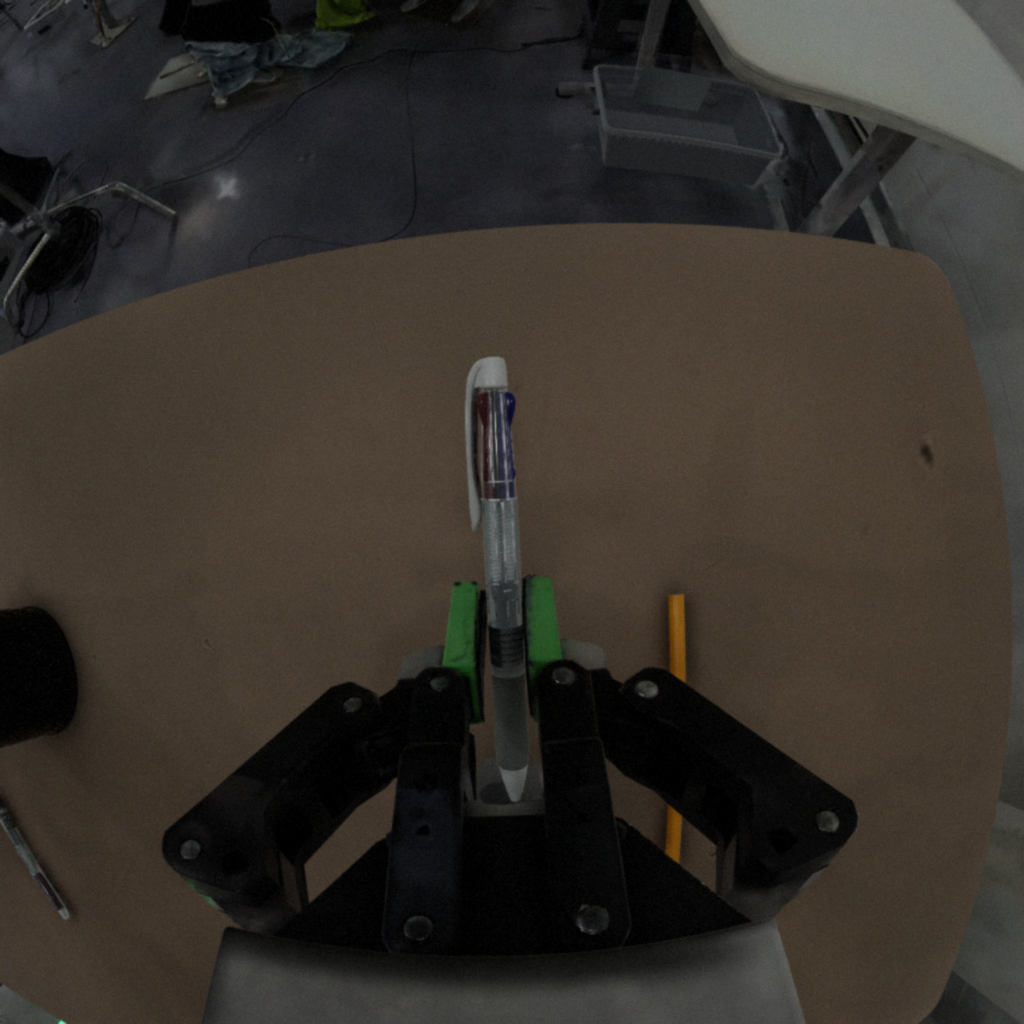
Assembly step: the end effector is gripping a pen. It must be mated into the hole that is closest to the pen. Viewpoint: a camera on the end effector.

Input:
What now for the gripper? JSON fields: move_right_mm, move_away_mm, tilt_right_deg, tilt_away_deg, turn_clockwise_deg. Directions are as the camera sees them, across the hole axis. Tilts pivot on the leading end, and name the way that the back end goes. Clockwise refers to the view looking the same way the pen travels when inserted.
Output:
{"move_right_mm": -4.5, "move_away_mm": 4.4, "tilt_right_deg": 0, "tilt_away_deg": 1, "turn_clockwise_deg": 0}

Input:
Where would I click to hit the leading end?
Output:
[515, 799]

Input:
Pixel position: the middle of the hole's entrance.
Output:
[501, 793]

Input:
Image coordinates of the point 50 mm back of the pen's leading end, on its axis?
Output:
[508, 672]

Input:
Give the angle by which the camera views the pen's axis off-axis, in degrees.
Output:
51.7°

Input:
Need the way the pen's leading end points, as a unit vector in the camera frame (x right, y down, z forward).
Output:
[0.05, 0.99, 0.12]

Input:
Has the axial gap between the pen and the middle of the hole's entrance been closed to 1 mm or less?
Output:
Yes

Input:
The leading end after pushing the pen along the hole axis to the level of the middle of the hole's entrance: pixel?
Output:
[515, 800]
